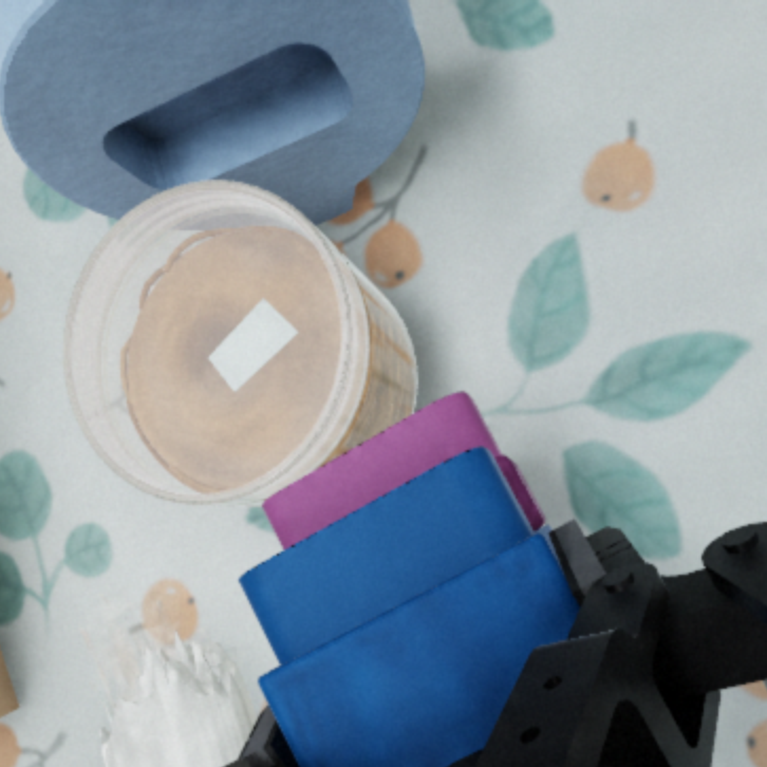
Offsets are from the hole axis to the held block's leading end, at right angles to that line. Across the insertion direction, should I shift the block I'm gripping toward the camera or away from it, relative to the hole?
I should shift it toward the camera.
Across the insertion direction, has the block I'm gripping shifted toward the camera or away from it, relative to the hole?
It has shifted away from the camera.
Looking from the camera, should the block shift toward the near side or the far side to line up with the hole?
Near side
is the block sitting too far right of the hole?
yes
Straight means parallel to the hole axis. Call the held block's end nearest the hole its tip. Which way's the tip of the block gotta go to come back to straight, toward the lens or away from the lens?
Toward
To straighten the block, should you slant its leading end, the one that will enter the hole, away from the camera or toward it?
toward
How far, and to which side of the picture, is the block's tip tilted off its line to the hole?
12° to the left
